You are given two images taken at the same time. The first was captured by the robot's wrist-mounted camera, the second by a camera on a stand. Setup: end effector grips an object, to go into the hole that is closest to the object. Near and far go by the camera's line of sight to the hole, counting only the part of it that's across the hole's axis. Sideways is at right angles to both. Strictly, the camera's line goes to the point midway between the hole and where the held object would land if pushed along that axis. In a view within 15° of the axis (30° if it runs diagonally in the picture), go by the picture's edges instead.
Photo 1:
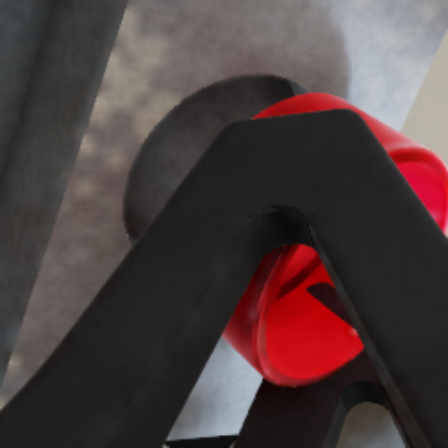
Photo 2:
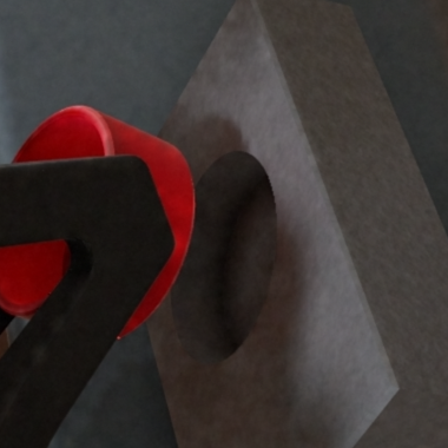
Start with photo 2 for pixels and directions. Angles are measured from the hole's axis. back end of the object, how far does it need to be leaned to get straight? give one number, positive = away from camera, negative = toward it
+7.9°
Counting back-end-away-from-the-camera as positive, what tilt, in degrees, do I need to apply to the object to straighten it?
7.9 degrees
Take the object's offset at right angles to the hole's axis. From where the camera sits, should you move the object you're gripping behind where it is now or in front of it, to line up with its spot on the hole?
In front
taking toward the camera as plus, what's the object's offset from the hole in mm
-5 mm
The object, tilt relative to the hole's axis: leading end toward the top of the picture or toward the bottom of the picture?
down
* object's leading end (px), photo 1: (271, 205)
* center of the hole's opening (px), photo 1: (234, 184)
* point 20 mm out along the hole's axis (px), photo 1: (313, 264)
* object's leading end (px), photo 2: (131, 242)
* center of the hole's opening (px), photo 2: (221, 257)
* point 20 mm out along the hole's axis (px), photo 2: (97, 235)
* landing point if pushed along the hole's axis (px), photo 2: (206, 255)
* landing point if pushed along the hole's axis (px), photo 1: (224, 158)
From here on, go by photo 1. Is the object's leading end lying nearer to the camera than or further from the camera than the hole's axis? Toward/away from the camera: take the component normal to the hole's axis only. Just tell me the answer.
nearer
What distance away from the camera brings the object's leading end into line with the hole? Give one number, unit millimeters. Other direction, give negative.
4
